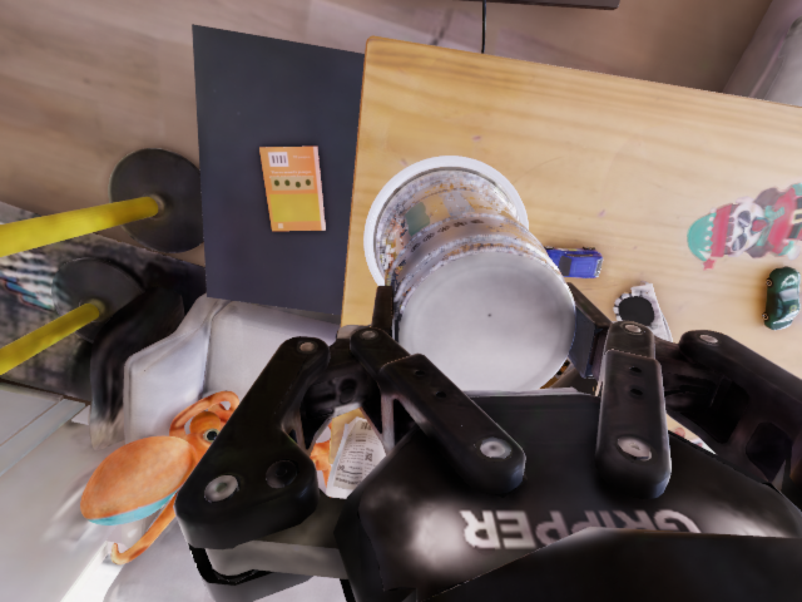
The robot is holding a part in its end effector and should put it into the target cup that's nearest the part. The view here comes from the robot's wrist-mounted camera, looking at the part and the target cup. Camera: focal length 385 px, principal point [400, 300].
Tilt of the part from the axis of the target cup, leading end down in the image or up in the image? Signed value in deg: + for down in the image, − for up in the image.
-1

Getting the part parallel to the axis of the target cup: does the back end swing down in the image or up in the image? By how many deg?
Up, 1°

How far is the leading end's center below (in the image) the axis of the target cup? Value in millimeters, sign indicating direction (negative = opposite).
-5.4

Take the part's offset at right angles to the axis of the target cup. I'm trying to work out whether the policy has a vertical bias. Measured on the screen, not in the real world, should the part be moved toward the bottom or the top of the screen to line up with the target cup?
Bottom

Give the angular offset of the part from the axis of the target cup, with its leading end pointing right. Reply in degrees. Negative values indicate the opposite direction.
-1
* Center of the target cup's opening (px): [446, 243]
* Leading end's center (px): [446, 243]
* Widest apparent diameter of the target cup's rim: 159 px
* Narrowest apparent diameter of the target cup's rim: 151 px
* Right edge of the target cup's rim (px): [524, 244]
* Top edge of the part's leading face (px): [450, 166]
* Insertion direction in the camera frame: [0.01, -0.38, 0.92]
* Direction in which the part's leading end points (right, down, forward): [0.00, -0.41, 0.91]

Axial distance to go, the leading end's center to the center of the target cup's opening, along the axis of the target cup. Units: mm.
Unclear from this far: probably 10 to 39 mm. A closer look would settle it.
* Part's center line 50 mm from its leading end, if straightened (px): [456, 267]
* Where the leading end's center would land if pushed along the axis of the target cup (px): [443, 236]
